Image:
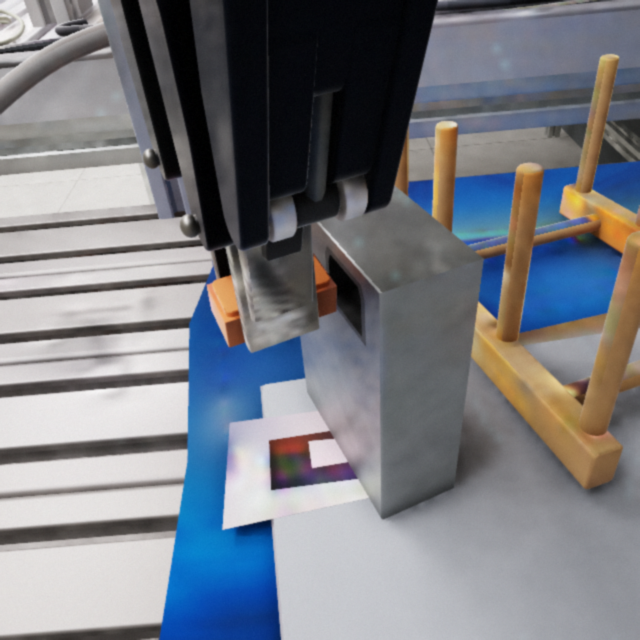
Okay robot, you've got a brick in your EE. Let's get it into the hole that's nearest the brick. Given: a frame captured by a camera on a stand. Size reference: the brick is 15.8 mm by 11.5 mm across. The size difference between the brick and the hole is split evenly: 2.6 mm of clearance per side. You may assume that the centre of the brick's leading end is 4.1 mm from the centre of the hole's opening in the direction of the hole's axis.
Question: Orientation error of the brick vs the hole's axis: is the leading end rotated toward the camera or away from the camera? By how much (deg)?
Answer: Away, 1°

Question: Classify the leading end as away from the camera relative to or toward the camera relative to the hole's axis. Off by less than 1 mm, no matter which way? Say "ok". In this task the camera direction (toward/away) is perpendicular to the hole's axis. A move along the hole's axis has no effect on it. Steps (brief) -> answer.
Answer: Leading end at (325, 278), hole at (344, 293)
Gap along the axis ≈ 4.1 mm
Pushed straight in, it lands at (338, 274)
Its miss has a component of 0.3 px away from the camera
Scale that way ≈ 1.12 px/mm
Offset = 0.3 / 1.12 = 0.3 mm
Answer: ok

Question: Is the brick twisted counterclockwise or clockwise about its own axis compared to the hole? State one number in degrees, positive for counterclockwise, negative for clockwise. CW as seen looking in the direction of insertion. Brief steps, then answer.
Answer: Across its leading end, its midline runs from (313, 262) to (337, 296)
Matched to the hole, that would run from (313, 265) to (337, 293)
So it's rolled about 7° clockwise
Answer: -7

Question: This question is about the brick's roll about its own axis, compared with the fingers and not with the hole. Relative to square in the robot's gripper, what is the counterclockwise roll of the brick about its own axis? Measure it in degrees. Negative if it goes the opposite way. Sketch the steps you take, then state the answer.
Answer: Across its leading end, its midline runs from (313, 262) to (337, 296)
Square in the fingers, that would run from (313, 264) to (337, 293)
So it's rolled about 7° clockwise
Answer: -7

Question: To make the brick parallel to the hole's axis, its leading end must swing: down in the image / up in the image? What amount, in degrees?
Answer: 0°

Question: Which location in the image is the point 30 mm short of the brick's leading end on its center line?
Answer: (223, 311)

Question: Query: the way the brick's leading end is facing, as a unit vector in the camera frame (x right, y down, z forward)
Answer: [0.91, -0.31, 0.29]

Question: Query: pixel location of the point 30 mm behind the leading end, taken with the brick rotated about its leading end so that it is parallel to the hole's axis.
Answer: (223, 311)
